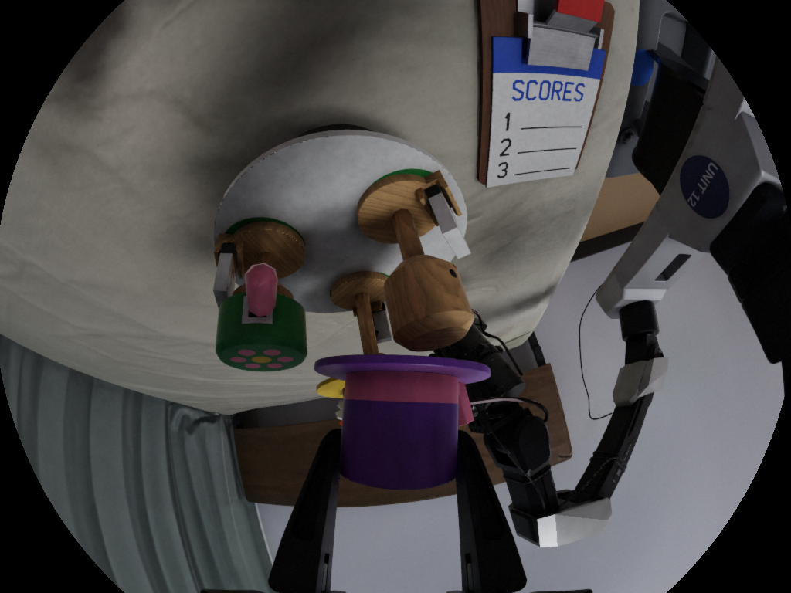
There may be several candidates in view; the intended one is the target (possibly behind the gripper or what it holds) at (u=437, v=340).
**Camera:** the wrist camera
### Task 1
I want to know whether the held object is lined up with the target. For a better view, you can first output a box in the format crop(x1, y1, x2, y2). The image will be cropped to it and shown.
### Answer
crop(270, 220, 570, 520)
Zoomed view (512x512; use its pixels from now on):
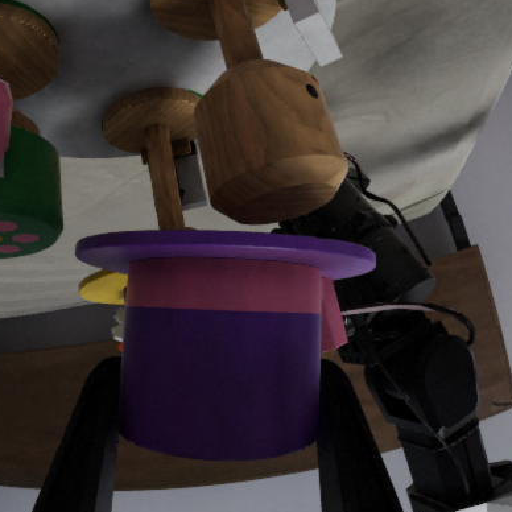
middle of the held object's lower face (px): (225, 259)
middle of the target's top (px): (284, 205)
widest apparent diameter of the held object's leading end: 298 px
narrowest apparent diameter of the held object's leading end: 46 px
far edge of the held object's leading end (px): (239, 275)
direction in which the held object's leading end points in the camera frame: [0.04, -0.91, 0.40]
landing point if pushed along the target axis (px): (217, 222)
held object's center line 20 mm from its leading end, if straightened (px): (241, 335)
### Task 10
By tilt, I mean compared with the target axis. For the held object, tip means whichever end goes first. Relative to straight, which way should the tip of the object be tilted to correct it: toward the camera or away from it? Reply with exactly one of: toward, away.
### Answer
away
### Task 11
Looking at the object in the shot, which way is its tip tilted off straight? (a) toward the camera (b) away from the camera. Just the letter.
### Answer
a
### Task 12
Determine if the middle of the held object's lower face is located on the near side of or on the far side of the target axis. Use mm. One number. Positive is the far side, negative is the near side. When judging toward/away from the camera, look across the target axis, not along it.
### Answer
0.7
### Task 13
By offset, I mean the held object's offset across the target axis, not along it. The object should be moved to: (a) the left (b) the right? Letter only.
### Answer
b
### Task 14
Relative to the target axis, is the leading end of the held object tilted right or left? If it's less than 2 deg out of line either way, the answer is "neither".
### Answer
right
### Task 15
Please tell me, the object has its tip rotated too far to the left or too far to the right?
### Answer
Too far to the right.
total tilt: 15 deg
